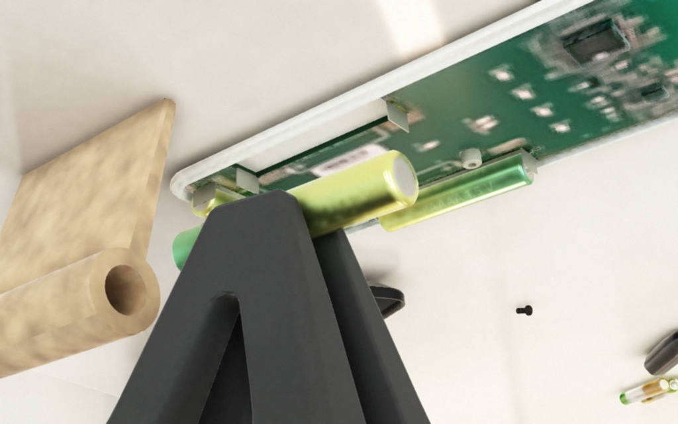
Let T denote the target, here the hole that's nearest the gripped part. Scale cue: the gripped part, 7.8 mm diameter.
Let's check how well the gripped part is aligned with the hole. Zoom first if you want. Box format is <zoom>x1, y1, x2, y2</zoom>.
<zoom>60, 170, 280, 390</zoom>
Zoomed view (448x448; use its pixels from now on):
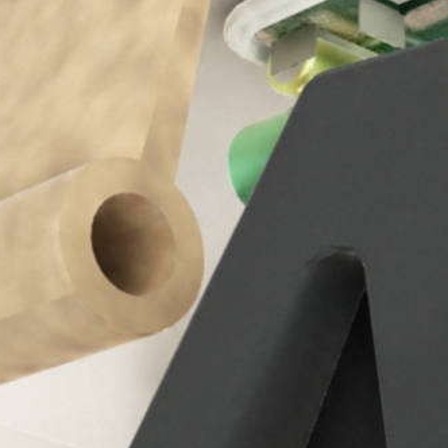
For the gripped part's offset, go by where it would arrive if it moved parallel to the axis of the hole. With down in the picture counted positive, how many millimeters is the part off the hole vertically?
-2 mm
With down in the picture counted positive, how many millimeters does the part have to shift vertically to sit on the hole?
2 mm
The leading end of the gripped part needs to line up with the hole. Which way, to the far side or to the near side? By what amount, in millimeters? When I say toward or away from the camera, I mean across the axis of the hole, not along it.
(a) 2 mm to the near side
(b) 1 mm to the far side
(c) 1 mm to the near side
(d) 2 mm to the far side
d
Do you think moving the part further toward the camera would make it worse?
Yes
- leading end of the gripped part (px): (253, 175)
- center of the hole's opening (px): (134, 243)
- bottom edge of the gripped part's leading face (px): (271, 222)
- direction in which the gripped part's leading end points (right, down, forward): [-0.80, 0.28, 0.53]
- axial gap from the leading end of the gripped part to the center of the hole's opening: 18 mm
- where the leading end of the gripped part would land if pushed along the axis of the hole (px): (107, 232)
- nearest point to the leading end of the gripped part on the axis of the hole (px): (280, 189)
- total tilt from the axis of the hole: 1°
